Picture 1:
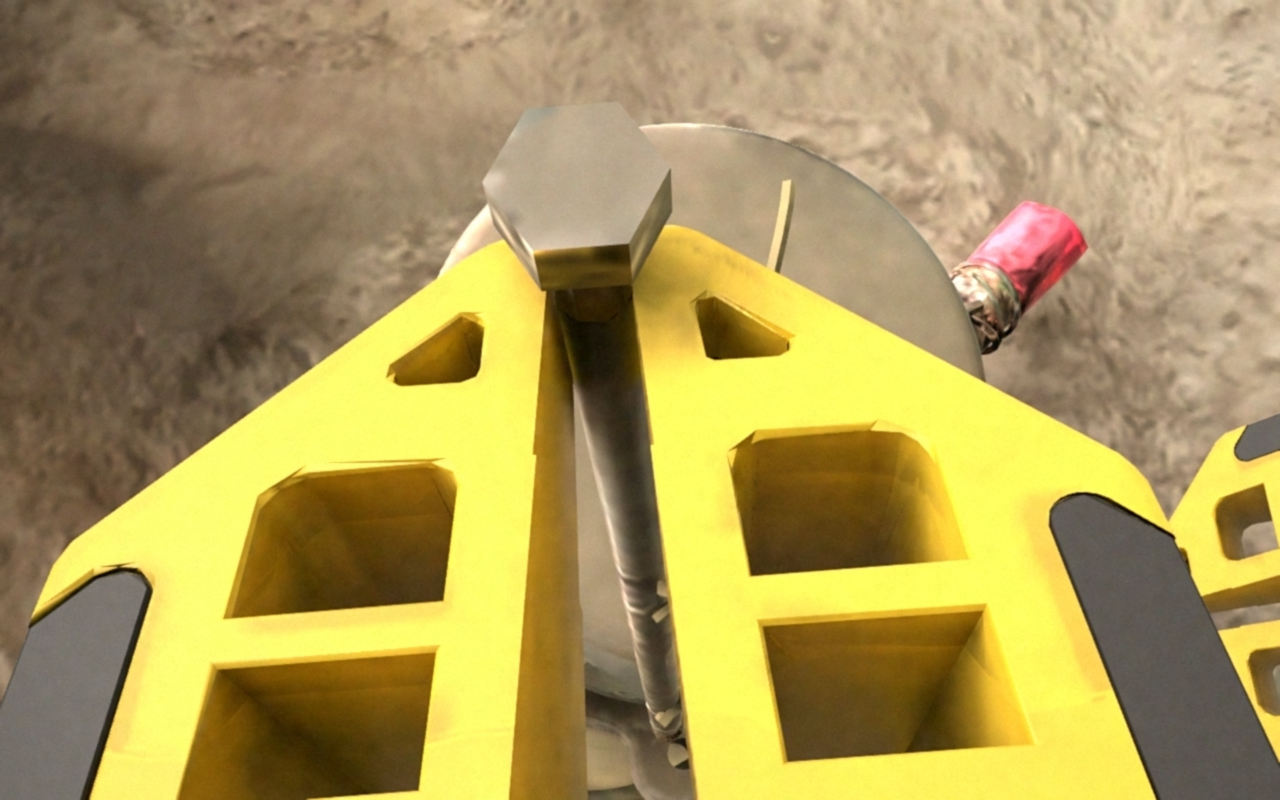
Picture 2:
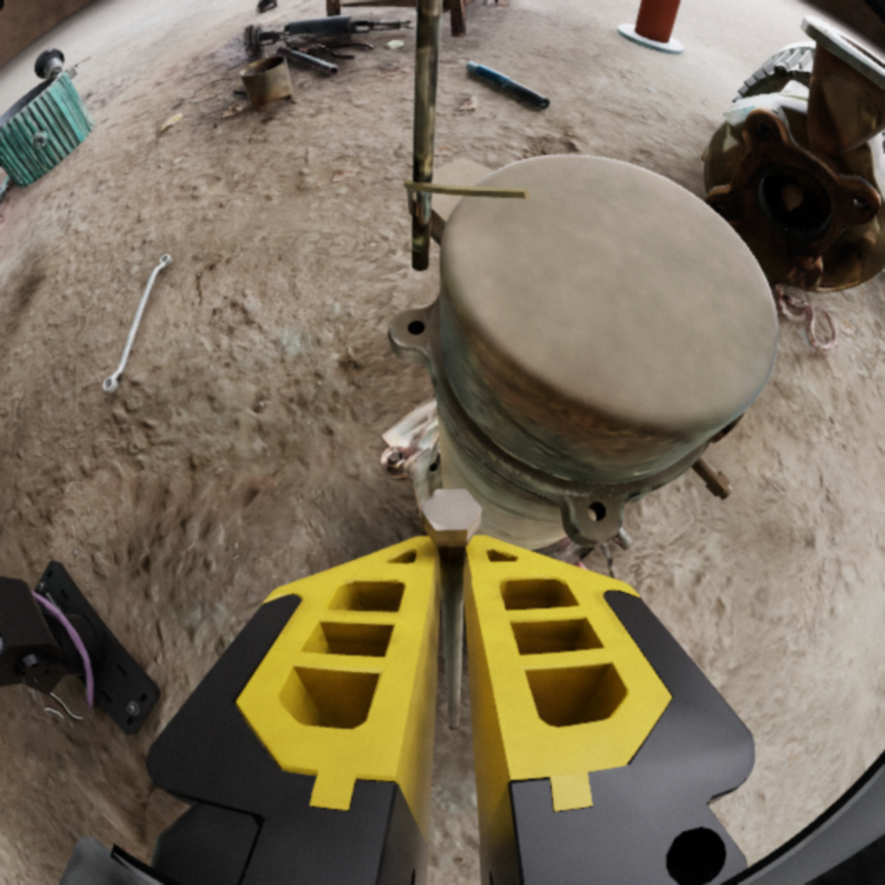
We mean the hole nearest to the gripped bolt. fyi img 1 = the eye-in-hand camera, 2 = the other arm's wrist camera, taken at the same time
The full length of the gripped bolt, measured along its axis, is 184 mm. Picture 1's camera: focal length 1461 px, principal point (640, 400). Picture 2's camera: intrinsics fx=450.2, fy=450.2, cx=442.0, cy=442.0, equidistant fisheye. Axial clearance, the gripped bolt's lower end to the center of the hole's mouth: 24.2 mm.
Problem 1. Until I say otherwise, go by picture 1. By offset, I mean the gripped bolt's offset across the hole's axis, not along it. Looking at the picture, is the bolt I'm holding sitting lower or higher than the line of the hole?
higher

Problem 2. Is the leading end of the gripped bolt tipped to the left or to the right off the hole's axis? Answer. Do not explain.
Right

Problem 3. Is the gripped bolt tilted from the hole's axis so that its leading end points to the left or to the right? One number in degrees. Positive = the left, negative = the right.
-11

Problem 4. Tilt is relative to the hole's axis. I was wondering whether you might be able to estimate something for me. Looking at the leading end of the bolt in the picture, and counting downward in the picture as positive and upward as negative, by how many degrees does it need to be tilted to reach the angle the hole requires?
-3°

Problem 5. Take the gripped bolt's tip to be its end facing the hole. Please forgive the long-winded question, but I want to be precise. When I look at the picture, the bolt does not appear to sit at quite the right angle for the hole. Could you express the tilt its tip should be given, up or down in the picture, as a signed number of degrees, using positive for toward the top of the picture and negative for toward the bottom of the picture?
+3°
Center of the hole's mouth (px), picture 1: (682, 753)
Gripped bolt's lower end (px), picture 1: (667, 727)
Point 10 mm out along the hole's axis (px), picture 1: (692, 748)
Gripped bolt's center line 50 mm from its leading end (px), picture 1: (657, 666)
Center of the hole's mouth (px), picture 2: (416, 327)
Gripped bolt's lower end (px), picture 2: (420, 266)
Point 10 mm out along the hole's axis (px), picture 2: (413, 310)
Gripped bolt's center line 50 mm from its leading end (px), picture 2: (425, 112)
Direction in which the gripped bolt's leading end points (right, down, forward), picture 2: [-0.05, 0.50, 0.87]
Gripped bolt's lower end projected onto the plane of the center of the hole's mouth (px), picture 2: (424, 312)
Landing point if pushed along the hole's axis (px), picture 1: (647, 741)

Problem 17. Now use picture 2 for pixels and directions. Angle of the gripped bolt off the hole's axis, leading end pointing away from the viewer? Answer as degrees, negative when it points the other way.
-10

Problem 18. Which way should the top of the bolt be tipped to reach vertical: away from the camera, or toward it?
toward
